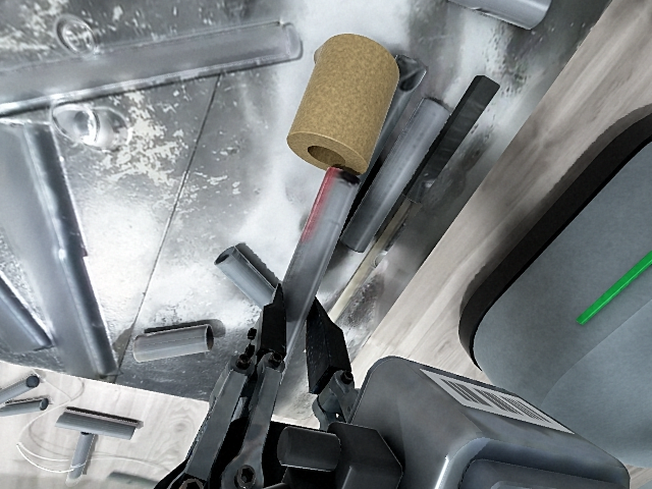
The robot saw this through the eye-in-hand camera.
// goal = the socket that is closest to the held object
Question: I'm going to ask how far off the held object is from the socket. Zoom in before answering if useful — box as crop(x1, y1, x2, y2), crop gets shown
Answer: crop(260, 110, 450, 300)
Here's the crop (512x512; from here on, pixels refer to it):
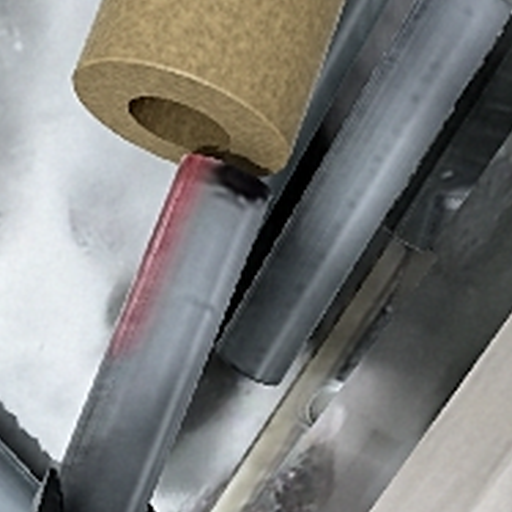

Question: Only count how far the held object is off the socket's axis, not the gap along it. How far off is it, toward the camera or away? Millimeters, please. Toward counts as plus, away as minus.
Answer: -9.3 mm

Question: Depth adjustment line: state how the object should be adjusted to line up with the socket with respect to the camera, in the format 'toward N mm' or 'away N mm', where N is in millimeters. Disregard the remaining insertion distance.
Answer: toward 9.3 mm

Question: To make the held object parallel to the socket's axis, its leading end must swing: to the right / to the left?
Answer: Left

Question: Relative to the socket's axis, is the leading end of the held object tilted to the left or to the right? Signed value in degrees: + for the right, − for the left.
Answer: 2

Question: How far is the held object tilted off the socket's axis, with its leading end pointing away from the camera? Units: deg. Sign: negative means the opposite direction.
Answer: -5

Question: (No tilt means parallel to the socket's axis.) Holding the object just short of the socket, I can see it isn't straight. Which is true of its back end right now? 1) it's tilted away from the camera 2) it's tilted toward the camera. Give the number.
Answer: 1

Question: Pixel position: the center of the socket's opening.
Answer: (179, 125)

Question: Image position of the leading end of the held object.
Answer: (227, 176)

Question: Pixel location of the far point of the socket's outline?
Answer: (174, 144)

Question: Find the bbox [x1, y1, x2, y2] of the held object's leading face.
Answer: [181, 154, 272, 197]

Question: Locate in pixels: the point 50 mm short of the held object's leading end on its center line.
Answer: (143, 386)

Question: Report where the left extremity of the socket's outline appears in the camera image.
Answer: (127, 105)

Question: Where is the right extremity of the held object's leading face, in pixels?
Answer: (271, 195)

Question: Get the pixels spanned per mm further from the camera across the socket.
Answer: 1.8

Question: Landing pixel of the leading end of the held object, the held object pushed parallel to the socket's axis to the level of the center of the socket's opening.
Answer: (232, 162)
